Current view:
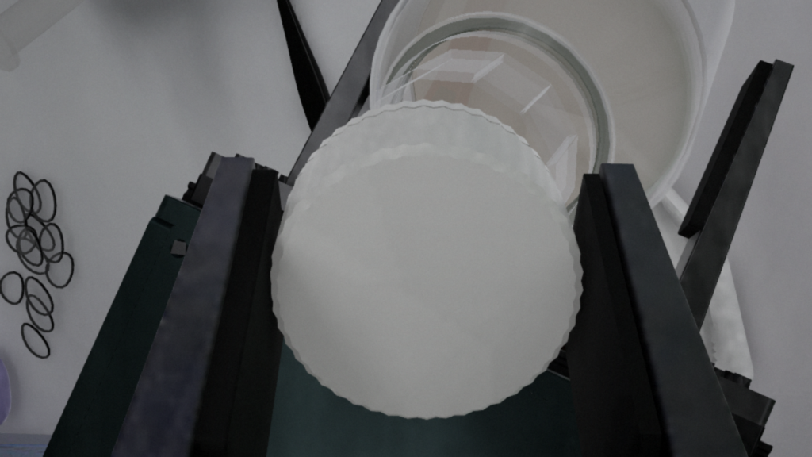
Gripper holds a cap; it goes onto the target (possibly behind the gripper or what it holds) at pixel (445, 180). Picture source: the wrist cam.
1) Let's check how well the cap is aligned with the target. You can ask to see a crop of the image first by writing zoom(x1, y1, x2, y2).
zoom(180, 0, 610, 430)
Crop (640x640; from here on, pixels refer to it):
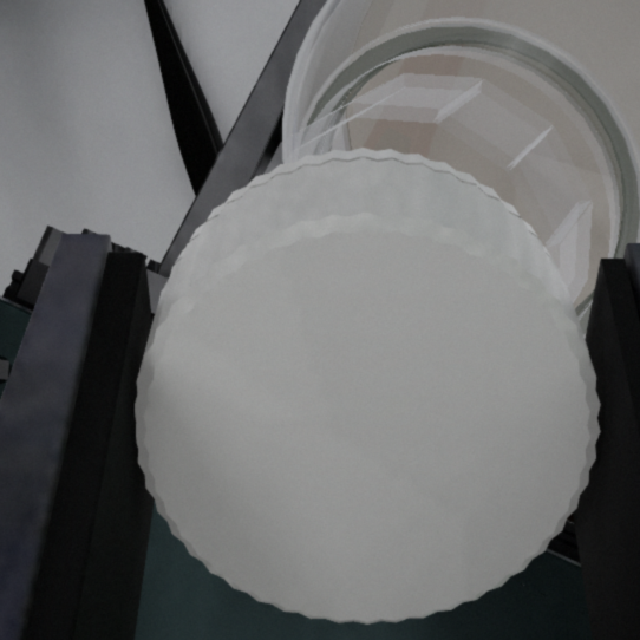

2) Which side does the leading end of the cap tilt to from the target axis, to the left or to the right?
left

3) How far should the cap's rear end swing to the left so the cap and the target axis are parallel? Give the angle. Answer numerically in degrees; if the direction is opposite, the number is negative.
21

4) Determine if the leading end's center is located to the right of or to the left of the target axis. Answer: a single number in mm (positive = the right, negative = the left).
-0.3

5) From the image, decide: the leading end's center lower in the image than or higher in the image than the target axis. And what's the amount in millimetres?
lower, 4.8 mm

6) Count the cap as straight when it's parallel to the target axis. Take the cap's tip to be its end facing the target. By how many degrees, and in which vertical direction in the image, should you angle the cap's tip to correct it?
2° down
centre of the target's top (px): [395, 269]
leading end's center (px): [363, 343]
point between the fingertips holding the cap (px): [364, 348]
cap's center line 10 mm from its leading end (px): [365, 392]
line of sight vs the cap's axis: 25 degrees
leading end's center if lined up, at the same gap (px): [367, 295]
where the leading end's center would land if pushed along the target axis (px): [391, 314]
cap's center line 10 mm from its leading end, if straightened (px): [323, 385]
